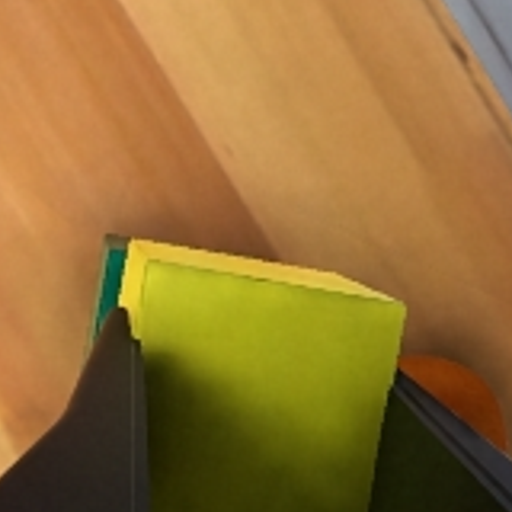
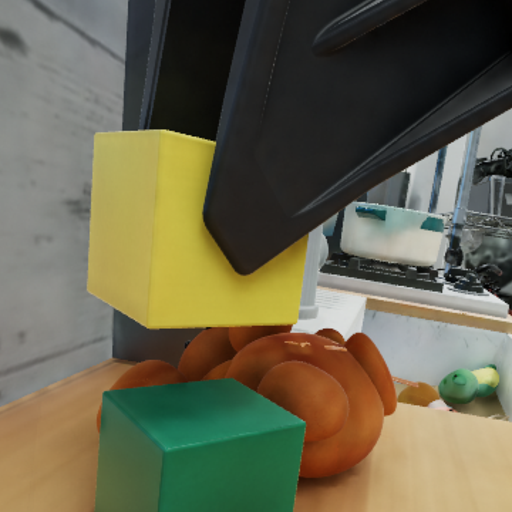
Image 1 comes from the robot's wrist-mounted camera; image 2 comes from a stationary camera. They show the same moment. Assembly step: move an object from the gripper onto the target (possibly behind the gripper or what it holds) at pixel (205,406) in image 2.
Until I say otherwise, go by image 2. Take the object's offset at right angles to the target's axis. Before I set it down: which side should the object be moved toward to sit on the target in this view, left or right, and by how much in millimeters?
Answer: Right, 4.3 millimeters
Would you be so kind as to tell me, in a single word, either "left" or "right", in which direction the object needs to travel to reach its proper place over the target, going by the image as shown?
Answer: right
